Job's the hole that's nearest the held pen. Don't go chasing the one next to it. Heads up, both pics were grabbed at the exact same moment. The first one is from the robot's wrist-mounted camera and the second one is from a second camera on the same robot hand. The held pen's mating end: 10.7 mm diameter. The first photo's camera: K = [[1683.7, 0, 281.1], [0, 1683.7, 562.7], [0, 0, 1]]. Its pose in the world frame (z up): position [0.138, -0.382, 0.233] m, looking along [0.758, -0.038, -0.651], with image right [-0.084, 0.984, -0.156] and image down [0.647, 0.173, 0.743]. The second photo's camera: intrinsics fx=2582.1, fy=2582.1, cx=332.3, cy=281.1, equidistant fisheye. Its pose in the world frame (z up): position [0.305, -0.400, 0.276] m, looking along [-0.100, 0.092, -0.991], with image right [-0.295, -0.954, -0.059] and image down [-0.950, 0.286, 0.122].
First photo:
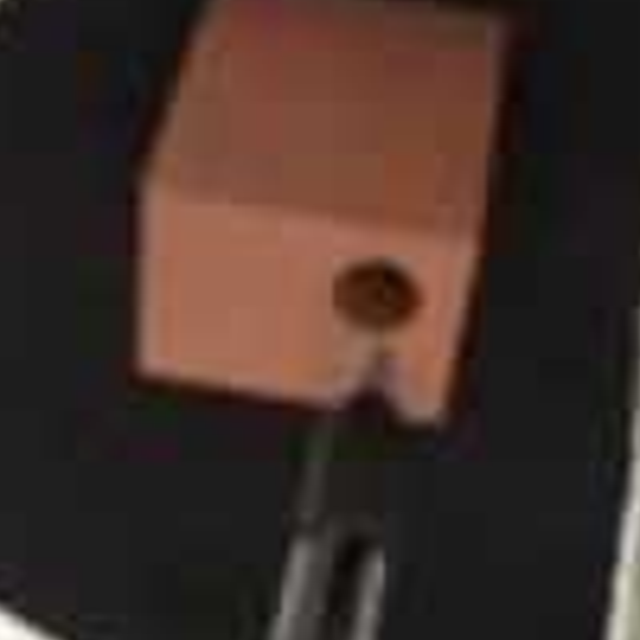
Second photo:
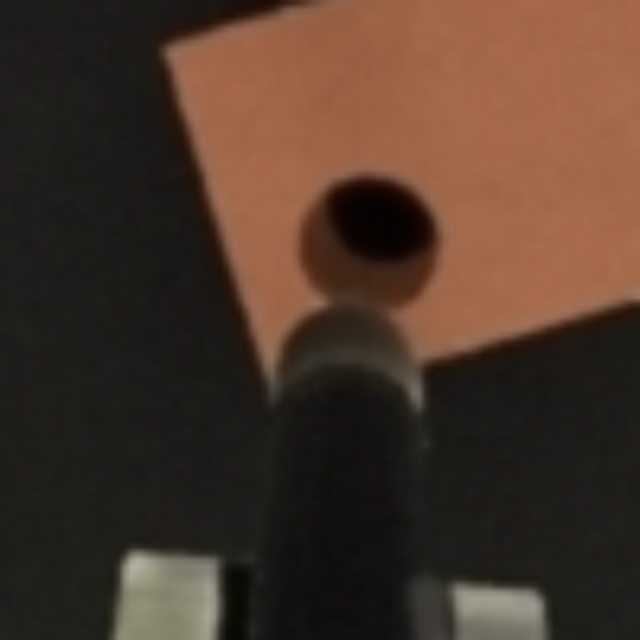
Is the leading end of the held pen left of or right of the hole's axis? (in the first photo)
Right
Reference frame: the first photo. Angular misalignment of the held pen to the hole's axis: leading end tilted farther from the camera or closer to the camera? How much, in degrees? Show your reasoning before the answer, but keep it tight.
If it were straight, the held pen would be seen about 42° from end-on
It's seen about 36° from end-on
Its tail end leans 42 - 36 = 6° closer to the camera, so its leading end points farther from the camera
Answer: Farther, 6 degrees
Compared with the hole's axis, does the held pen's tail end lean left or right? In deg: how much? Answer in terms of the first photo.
Left, 1 degree
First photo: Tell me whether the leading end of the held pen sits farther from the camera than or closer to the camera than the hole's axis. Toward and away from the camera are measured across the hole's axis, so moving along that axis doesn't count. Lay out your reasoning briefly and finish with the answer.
Leading end at (381, 349), hole at (376, 297)
Gap along the axis ≈ 14.2 mm
Pushed straight in, it lands at (394, 278)
Its miss has a component of 21.6 px closer to the camera
Scale that way ≈ 5.9 px/mm
Offset = 21.6 / 5.9 = 3.7 mm
Answer: Closer
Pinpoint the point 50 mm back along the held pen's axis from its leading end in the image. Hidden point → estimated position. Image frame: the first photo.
(325, 628)
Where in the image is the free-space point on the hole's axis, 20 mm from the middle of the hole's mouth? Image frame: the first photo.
(357, 398)
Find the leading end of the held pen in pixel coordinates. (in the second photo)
(350, 316)
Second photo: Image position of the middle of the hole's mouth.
(368, 246)
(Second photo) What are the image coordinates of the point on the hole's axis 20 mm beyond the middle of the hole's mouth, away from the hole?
(357, 274)
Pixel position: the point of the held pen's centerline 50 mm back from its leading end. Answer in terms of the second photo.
(341, 497)
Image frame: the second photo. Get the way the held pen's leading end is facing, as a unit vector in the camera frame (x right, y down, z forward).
[0.02, -0.21, 0.98]
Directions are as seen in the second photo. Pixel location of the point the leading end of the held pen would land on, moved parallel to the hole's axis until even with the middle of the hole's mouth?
(358, 293)
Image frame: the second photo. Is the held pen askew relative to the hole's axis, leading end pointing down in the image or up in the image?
Up
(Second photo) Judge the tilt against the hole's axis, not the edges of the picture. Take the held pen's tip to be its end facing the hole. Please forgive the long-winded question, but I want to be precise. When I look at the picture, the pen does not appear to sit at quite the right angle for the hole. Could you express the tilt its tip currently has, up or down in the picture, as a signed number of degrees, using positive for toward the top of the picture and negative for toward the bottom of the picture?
+5°
